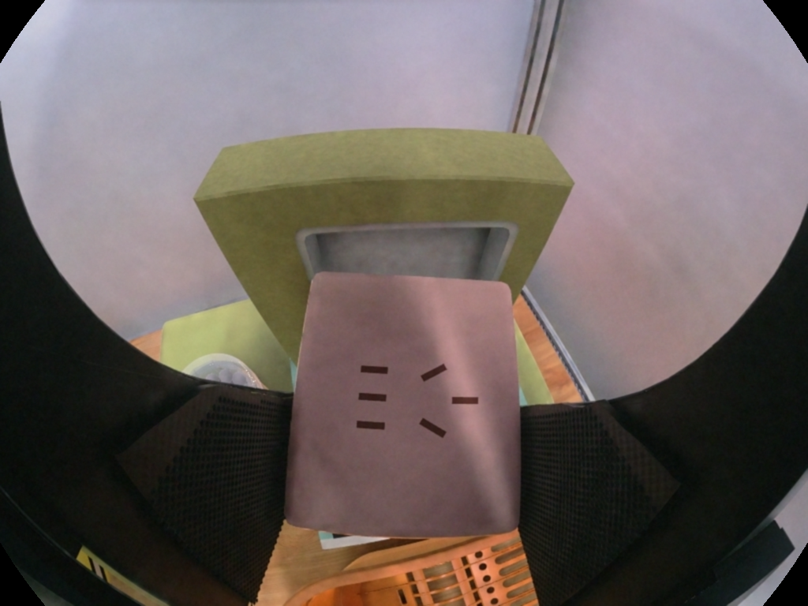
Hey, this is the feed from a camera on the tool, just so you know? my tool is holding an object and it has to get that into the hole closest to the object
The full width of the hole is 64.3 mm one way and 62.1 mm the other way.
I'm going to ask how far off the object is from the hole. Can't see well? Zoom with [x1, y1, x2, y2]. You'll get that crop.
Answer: [170, 150, 570, 550]
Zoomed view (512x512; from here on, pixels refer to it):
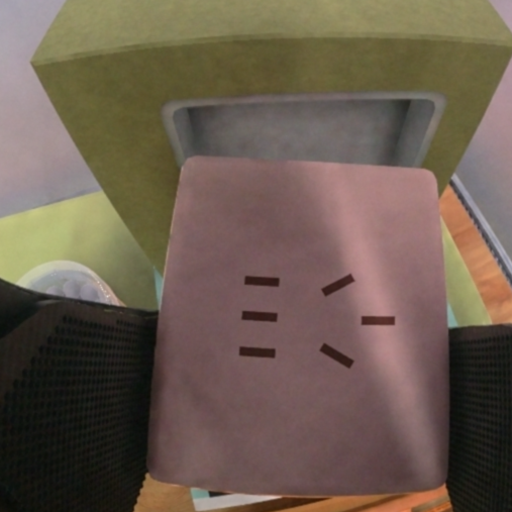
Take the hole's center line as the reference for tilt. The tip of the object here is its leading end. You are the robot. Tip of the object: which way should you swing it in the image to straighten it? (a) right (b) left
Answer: b
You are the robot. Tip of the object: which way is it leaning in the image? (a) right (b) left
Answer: a
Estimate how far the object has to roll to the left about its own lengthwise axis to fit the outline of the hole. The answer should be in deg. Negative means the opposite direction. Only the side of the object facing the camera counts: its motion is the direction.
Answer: 1
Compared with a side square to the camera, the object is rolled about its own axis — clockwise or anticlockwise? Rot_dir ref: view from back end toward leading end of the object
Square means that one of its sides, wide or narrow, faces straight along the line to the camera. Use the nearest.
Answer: clockwise
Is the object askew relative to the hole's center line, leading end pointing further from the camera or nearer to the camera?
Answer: nearer
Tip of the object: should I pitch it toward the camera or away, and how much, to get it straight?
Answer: Away, 7°
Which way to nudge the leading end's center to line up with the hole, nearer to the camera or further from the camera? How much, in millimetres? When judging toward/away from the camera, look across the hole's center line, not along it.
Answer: 3.7 mm nearer
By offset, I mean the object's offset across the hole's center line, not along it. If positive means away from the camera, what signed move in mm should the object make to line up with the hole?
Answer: -3.7 mm
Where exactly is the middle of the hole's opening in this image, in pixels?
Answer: x=303, y=177
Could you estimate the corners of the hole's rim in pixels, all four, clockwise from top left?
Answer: x=169, y=108, x=439, y=99, x=389, y=223, x=209, y=233
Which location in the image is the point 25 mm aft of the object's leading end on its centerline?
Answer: x=301, y=293
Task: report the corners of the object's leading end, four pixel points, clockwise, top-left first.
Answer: x=184, y=151, x=436, y=165, x=383, y=243, x=217, y=234
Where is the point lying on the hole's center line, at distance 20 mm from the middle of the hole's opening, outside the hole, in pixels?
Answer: x=309, y=240
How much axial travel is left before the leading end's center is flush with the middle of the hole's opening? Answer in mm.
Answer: 7.7 mm
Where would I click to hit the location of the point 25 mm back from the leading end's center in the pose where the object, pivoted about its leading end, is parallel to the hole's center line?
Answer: x=313, y=290
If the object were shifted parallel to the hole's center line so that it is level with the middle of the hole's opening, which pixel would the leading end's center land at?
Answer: x=303, y=185
